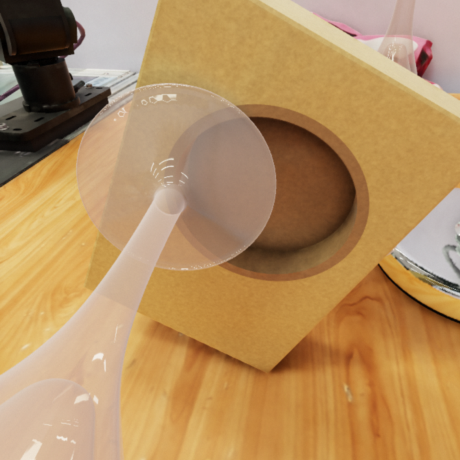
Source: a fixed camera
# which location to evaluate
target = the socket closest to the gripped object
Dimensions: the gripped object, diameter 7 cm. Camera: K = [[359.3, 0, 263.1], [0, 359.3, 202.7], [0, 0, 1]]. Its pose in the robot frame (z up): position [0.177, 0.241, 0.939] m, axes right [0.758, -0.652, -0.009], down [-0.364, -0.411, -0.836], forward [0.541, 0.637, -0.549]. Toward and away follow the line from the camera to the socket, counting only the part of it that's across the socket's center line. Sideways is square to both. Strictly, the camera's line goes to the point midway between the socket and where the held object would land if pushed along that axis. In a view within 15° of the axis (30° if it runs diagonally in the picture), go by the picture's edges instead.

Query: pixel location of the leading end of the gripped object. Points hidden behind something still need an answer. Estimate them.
(179, 184)
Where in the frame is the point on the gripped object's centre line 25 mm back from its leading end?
(163, 213)
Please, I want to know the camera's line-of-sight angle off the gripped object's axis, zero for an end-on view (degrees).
23
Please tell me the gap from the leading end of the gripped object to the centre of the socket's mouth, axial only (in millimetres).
9.6
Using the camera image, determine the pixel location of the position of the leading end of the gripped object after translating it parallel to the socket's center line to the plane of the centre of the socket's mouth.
(188, 172)
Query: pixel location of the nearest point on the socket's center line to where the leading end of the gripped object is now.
(256, 220)
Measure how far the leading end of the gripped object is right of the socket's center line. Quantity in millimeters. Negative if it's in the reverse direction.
-30.9
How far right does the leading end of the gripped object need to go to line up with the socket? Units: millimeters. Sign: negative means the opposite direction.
30.9
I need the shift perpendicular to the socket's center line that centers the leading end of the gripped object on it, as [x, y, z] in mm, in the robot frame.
[17.7, -22.3, -12.2]
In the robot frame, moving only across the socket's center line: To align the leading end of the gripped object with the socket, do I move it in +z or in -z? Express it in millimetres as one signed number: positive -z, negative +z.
12.2
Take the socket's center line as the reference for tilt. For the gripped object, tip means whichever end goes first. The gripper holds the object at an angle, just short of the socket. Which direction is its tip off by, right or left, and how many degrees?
Left, 6 degrees
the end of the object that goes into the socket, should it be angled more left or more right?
right
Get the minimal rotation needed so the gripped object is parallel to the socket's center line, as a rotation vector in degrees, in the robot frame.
[7, -8, -13]
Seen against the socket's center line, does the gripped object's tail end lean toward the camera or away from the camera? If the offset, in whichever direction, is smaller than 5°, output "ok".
toward
